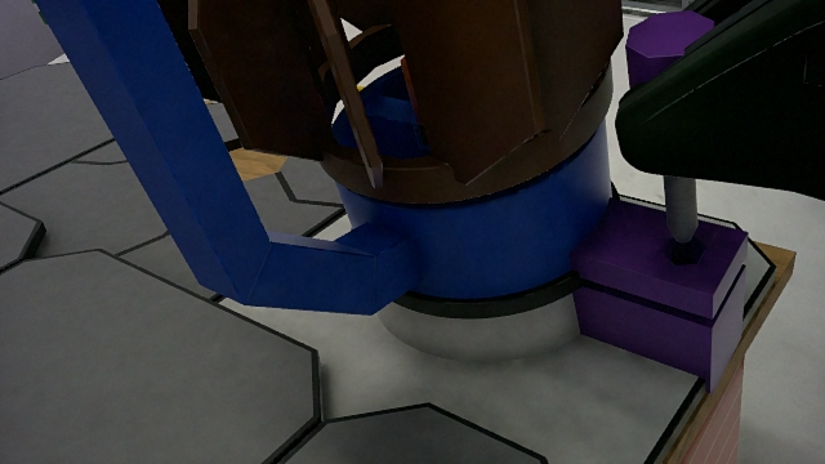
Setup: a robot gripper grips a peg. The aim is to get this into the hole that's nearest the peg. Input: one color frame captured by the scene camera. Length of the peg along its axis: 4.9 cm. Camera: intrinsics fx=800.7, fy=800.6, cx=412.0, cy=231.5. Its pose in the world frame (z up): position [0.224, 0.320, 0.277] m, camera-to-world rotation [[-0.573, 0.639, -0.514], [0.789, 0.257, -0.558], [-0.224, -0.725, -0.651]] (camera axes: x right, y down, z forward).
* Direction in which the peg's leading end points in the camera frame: [0.27, 0.71, 0.65]
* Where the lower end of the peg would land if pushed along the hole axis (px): (683, 249)
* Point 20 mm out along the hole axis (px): (683, 176)
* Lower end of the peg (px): (683, 238)

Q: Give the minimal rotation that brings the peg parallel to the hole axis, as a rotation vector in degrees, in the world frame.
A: [-2, -2, 0]

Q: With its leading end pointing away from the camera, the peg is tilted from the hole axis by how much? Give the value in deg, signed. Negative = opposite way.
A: 1.0
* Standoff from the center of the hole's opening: 3 mm
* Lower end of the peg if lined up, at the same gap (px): (683, 238)

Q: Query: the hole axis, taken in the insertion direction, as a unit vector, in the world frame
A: [0.00, 0.00, -1.00]

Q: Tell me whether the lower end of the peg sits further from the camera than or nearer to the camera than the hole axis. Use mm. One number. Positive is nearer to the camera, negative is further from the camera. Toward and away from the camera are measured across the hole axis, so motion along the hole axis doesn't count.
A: 0
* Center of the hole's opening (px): (683, 249)

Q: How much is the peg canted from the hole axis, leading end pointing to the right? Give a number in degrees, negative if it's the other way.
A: 2.3
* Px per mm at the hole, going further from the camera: 3.3
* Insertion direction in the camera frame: [0.22, 0.73, 0.65]
